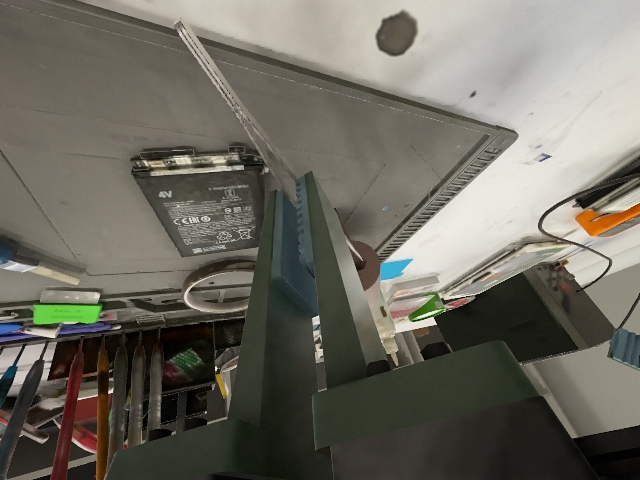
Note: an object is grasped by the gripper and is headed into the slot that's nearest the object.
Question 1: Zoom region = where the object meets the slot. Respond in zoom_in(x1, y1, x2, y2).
zoom_in(310, 220, 410, 320)
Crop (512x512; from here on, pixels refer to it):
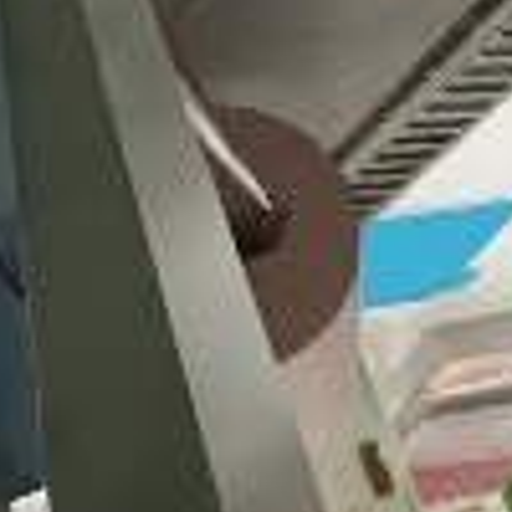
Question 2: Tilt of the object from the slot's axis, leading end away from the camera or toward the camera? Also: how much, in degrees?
6° toward
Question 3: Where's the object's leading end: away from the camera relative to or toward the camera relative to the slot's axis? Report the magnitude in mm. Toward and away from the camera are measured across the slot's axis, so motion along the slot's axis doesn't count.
5.0 mm toward
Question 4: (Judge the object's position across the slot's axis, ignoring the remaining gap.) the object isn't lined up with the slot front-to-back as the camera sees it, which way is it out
forward, toward the camera
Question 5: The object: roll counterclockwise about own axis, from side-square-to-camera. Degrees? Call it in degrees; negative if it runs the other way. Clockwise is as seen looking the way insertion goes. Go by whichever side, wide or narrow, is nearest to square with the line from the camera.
-10
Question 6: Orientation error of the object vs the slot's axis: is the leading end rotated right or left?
right
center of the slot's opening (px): (207,235)
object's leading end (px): (201,241)
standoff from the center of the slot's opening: 10.4 mm
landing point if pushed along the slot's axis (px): (209,271)
